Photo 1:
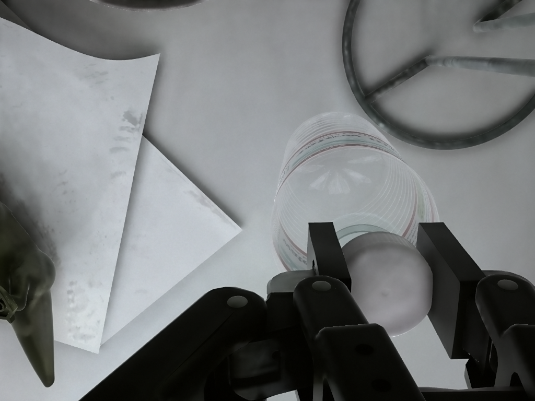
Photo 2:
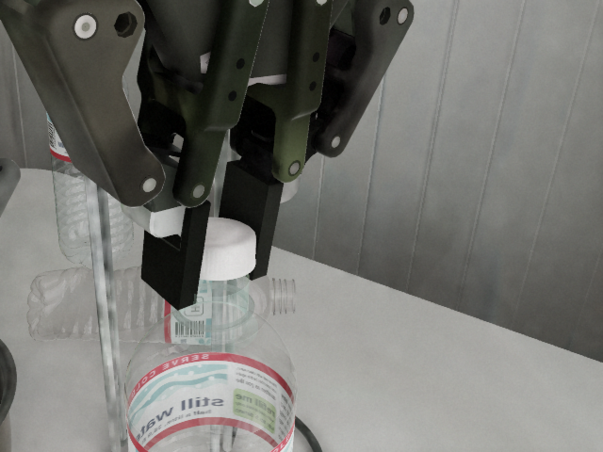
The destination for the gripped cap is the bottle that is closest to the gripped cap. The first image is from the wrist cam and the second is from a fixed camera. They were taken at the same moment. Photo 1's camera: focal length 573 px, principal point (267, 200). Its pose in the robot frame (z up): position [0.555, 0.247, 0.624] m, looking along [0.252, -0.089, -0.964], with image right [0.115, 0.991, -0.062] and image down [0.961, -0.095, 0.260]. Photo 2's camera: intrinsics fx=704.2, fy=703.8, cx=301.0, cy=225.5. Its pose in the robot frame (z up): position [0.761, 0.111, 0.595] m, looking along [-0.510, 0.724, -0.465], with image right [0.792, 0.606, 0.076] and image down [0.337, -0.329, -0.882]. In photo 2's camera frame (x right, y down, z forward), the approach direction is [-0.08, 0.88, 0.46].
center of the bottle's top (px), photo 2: (213, 304)
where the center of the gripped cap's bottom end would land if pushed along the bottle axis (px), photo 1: (371, 259)
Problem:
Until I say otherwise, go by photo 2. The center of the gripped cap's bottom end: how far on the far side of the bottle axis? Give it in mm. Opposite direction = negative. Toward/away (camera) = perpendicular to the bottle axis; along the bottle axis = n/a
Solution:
4.1
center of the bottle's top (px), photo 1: (362, 268)
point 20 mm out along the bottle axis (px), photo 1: (369, 296)
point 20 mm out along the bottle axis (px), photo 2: (214, 254)
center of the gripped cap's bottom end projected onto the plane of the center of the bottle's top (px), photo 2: (213, 297)
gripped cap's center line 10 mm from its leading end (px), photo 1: (384, 291)
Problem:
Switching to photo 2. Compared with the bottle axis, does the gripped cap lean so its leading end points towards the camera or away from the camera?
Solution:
towards
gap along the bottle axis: 14.5 mm
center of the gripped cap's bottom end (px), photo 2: (214, 261)
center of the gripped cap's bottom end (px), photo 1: (377, 278)
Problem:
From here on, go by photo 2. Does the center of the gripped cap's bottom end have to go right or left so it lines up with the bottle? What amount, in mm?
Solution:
left, 0.1 mm
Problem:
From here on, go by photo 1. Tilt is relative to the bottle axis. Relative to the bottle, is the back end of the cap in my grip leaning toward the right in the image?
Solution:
Yes
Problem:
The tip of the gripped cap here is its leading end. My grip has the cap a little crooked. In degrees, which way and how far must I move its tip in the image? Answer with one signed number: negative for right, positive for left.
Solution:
-4.8°
